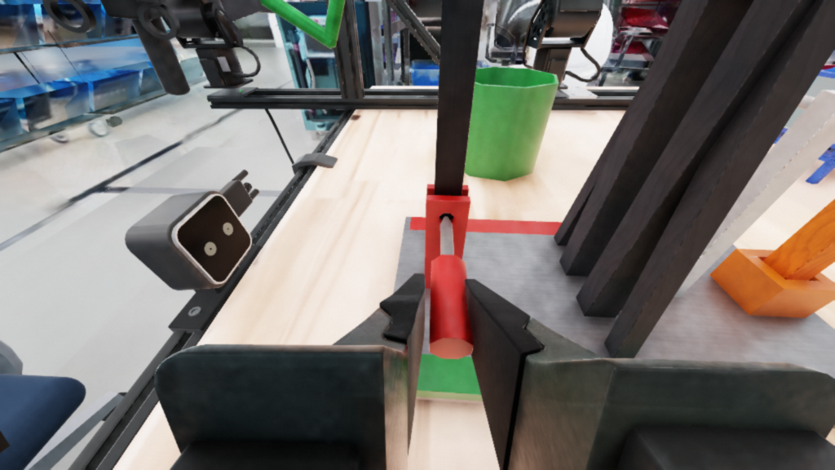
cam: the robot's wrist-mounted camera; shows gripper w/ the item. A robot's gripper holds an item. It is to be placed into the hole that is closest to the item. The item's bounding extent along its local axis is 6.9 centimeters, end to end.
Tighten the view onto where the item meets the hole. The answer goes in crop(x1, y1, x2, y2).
crop(400, 180, 500, 280)
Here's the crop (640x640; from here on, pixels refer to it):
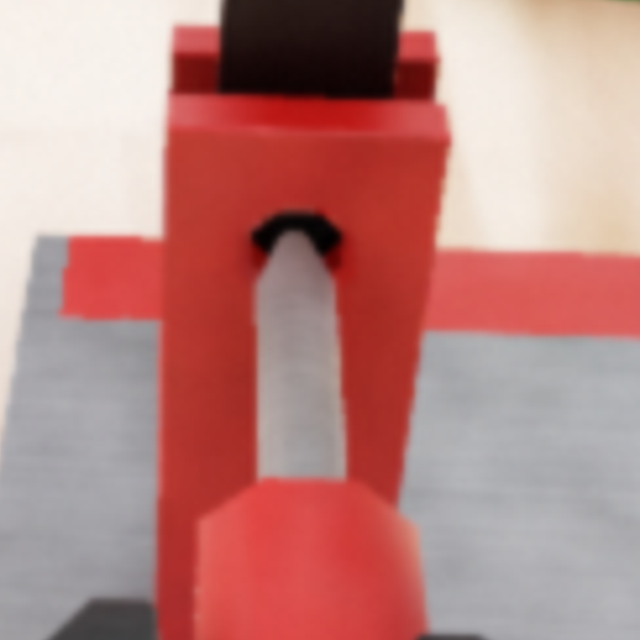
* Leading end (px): (293, 241)
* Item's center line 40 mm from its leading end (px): (308, 634)
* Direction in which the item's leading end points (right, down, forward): [0.05, -0.66, 0.75]
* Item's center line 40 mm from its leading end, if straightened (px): (302, 628)
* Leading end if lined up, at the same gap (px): (297, 267)
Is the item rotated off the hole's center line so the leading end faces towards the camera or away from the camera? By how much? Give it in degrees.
Towards, 1 degree
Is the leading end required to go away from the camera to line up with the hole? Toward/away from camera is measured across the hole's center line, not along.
Yes
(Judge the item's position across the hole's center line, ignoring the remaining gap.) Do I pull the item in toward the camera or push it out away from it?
Push it out away from the camera, 2.6 mm.
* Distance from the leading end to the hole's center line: 2.6 mm
